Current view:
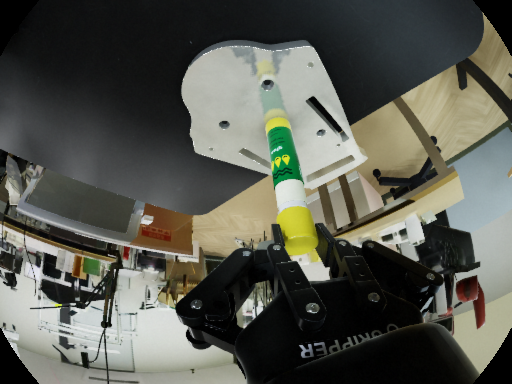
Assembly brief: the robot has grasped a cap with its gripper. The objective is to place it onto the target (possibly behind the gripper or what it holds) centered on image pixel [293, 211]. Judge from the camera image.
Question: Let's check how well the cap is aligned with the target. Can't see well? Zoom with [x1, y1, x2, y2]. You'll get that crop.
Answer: [270, 180, 370, 280]
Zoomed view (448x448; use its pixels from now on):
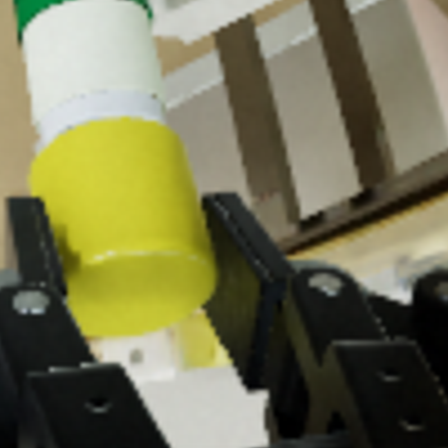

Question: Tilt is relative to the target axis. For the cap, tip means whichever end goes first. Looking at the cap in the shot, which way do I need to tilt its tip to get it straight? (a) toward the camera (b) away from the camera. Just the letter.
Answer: a

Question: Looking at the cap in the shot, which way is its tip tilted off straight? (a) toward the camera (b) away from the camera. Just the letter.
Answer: b

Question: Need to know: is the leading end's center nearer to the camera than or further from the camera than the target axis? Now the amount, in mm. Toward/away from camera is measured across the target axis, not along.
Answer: Can't tell exactly from this view: probably between 5 mm nearer and 5 mm further. I'd look again from closer, or from another side.
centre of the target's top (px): (105, 141)
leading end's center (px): (108, 170)
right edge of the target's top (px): (165, 131)
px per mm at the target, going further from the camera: 1.9
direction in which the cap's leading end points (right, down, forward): [-0.04, -0.68, 0.73]
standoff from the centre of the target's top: 7 mm
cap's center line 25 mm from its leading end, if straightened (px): (126, 295)
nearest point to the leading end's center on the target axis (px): (110, 174)
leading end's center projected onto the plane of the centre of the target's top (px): (103, 137)
